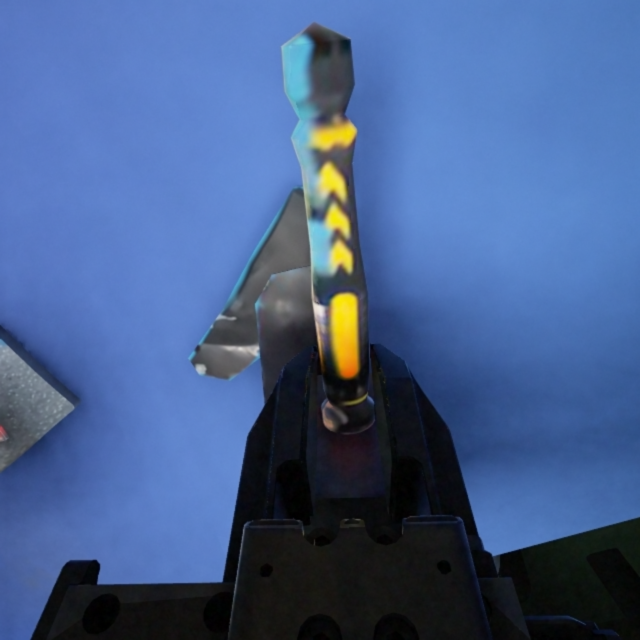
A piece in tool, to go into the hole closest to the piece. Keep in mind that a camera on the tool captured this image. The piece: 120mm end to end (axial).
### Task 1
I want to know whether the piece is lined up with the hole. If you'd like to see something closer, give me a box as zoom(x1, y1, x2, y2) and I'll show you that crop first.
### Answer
zoom(190, 280, 530, 620)
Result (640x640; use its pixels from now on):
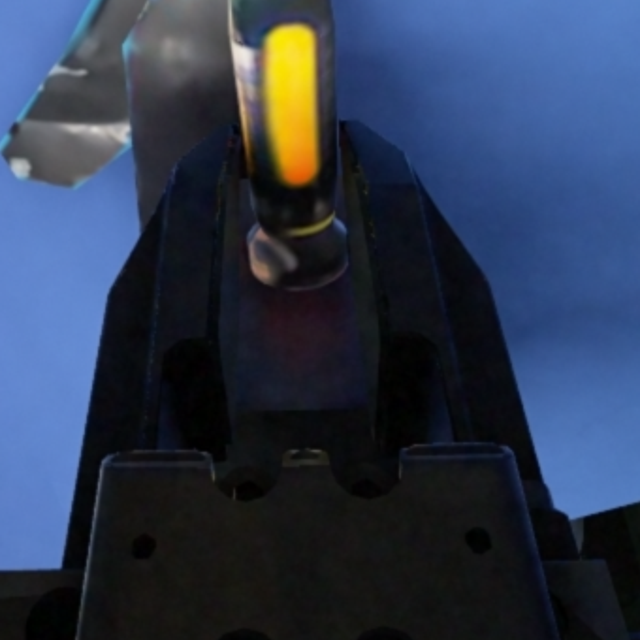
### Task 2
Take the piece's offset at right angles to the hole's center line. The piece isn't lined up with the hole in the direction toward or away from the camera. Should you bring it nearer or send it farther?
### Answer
Farther
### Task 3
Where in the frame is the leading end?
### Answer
(298, 262)
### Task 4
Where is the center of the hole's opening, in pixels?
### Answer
(296, 244)
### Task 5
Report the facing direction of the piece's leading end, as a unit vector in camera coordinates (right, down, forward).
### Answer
[0.10, 0.81, 0.59]
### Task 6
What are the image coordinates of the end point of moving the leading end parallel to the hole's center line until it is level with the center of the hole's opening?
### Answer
(300, 285)
